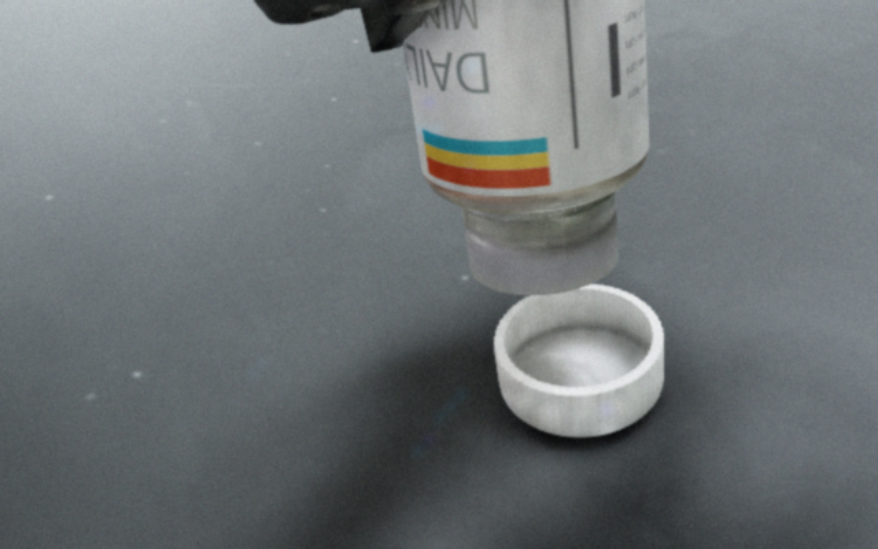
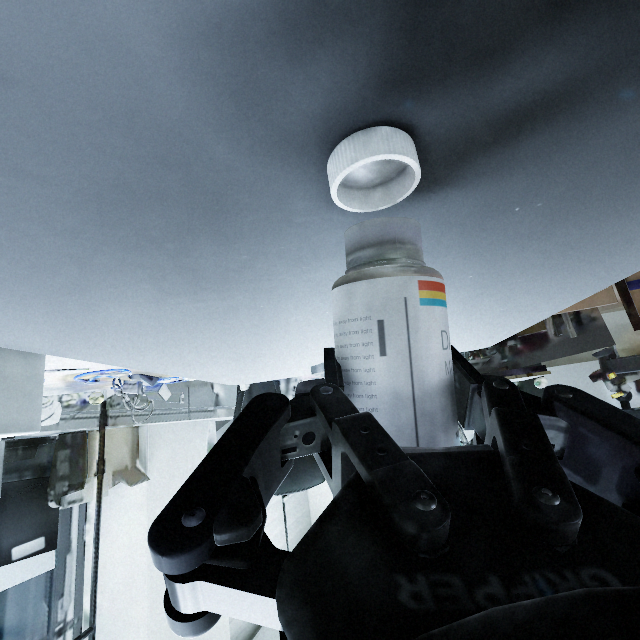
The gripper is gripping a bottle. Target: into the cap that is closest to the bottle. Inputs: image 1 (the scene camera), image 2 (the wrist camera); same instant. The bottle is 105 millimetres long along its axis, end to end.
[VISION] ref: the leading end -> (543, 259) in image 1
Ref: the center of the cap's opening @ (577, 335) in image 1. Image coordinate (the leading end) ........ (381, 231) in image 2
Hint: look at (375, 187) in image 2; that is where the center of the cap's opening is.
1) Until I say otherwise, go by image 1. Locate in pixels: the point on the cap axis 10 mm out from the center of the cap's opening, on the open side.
(575, 302)
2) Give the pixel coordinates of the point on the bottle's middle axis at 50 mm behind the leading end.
(523, 48)
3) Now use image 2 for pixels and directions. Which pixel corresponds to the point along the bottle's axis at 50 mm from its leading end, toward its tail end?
(390, 339)
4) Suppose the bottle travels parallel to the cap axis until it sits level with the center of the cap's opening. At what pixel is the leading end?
(375, 201)
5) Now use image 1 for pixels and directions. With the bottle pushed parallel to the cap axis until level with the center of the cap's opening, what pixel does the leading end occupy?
(548, 310)
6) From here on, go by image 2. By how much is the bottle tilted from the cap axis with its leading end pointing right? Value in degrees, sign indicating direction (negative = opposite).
+6
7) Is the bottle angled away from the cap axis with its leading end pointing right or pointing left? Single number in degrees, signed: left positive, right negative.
-6
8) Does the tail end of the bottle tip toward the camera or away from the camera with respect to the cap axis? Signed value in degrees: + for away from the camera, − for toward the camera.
+8
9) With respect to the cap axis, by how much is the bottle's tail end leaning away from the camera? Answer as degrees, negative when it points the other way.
+8
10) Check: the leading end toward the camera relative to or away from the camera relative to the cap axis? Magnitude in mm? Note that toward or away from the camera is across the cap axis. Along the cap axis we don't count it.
away, 11.6 mm
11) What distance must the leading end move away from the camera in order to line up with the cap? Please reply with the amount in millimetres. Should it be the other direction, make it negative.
-11.6
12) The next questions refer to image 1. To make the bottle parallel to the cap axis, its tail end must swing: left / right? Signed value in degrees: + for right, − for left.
0
